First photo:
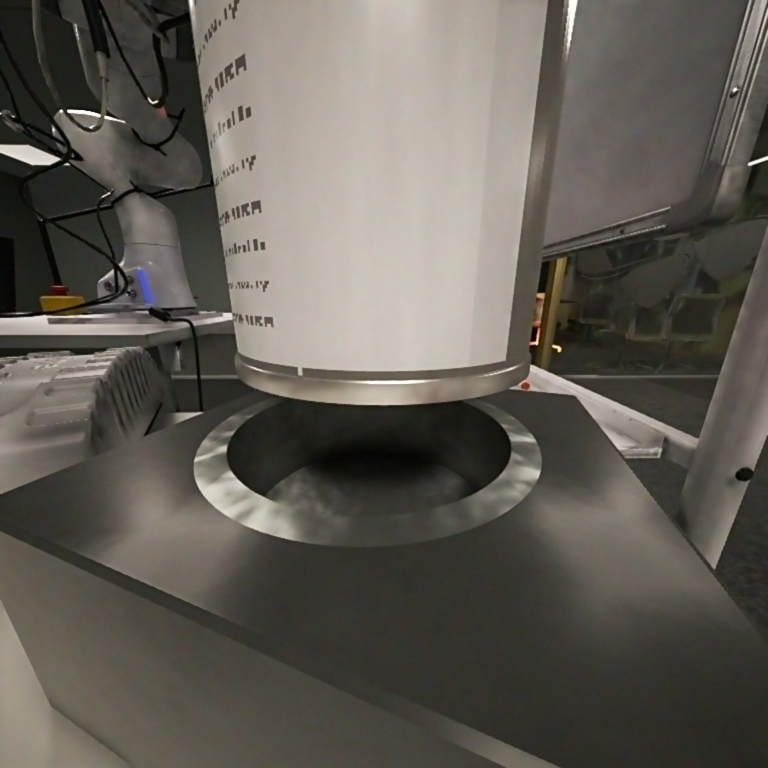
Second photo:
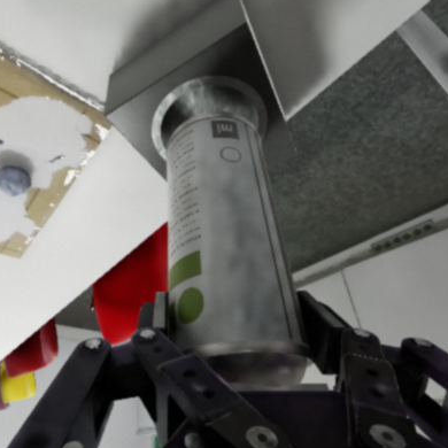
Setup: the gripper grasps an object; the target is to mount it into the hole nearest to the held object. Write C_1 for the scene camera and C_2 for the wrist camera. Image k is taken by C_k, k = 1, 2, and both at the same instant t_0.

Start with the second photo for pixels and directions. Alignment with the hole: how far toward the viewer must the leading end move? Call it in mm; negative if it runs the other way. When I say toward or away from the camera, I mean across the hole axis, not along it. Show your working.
The second photo: leading end at (212, 153), hole at (208, 132)
The first photo: leading end at (383, 357), hole at (371, 425)
Let g be the gap along the axis, d the offset away from the second photo's camera, and s the offset to the right in the second photo
s ≈ 0.8 mm
In the second photo it looks 14.2 mm out along the axis: 0.62 g + 0.78 d = 14.2
In the first photo it looks 16.3 mm out along the axis: 0.91 g - 0.28 d + 0.3 s = 16.3
Solving: g = 18.7 mm, d = 3.4 mm
Final answer: 3.4
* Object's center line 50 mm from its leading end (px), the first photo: (382, 110)
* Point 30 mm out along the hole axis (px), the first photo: (370, 310)
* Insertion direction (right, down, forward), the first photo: [0.00, 0.96, 0.28]
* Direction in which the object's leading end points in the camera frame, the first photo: [0.00, 0.96, 0.29]
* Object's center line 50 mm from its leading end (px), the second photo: (219, 210)
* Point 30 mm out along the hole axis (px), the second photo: (212, 161)
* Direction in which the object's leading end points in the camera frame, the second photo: [-0.02, -0.85, 0.52]
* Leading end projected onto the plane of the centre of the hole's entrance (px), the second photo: (210, 135)
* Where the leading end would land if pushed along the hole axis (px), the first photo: (382, 427)
